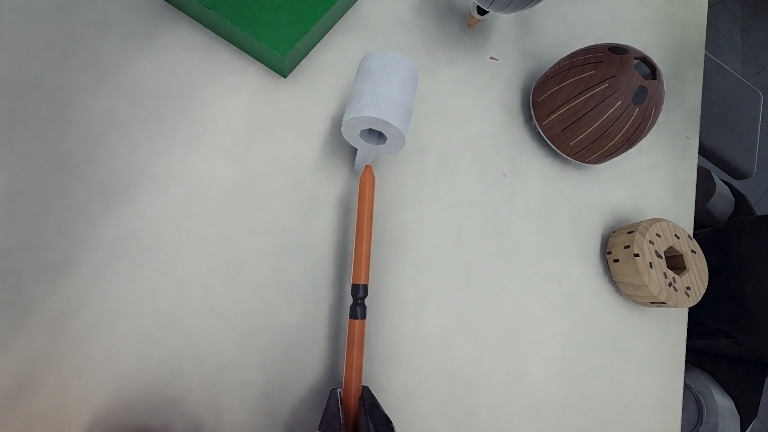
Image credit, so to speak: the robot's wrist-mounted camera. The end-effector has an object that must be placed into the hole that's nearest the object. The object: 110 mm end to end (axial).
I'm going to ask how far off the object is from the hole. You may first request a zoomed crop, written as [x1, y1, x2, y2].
[270, 110, 420, 260]
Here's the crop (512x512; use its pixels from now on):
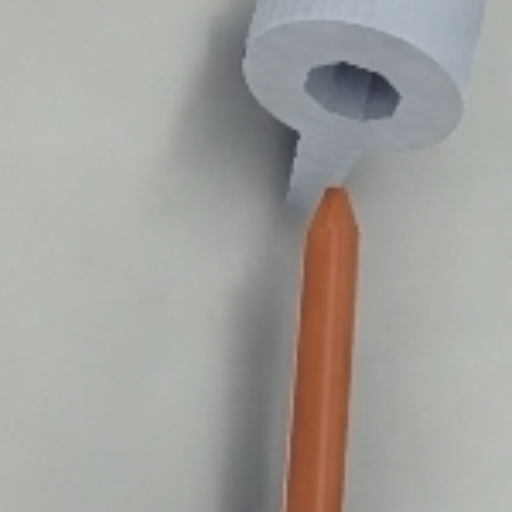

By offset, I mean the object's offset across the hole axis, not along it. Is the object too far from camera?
Yes

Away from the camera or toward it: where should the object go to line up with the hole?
Toward it

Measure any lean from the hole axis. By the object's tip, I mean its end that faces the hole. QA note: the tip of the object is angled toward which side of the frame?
Left

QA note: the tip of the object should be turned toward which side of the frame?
Right

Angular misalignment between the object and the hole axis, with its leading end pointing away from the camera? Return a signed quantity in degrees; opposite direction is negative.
-6.2

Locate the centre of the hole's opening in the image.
(352, 93)

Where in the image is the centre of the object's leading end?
(335, 190)

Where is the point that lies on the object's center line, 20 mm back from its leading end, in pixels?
(324, 348)

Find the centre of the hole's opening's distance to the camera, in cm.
13.1 cm

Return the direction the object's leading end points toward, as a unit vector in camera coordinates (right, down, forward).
[0.06, -0.98, 0.20]

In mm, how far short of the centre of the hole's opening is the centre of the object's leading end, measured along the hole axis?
9.9 mm

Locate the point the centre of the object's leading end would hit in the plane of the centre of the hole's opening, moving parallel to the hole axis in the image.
(352, 121)

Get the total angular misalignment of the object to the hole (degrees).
10.8
